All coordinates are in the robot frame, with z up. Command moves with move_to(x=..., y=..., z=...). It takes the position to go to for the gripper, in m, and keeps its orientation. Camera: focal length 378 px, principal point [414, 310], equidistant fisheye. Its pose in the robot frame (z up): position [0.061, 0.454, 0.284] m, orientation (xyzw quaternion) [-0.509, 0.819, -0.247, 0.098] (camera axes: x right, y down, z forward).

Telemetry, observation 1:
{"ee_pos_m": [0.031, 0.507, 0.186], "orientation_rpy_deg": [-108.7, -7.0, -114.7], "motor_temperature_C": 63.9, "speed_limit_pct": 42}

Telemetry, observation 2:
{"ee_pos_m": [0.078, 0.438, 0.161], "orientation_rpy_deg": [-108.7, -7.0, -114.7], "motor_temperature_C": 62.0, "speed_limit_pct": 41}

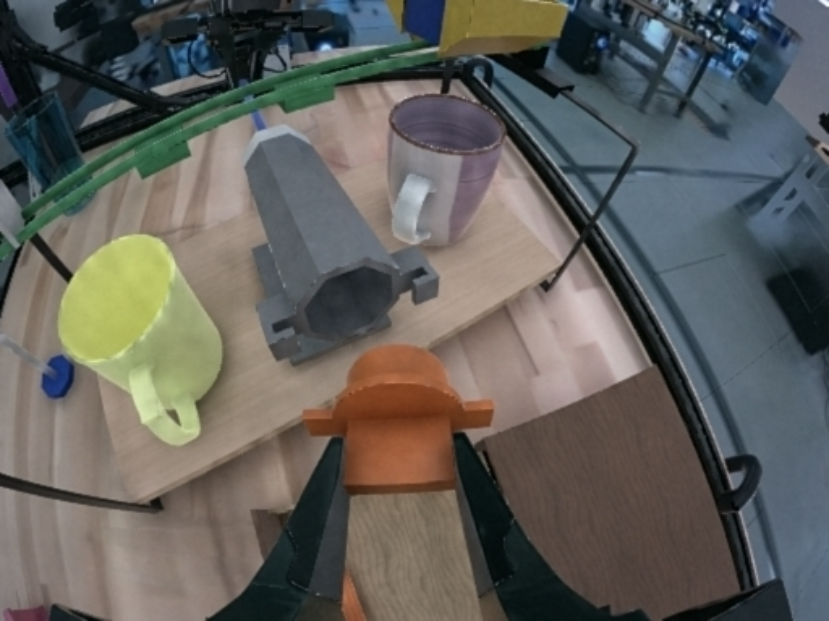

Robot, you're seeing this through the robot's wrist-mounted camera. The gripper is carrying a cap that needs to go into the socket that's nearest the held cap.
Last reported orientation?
[-108.7, -7.0, -114.7]
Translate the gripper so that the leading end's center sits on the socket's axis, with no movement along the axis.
move_to(x=0.078, y=0.440, z=0.161)
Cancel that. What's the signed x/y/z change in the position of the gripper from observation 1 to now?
[0.047, -0.069, -0.025]
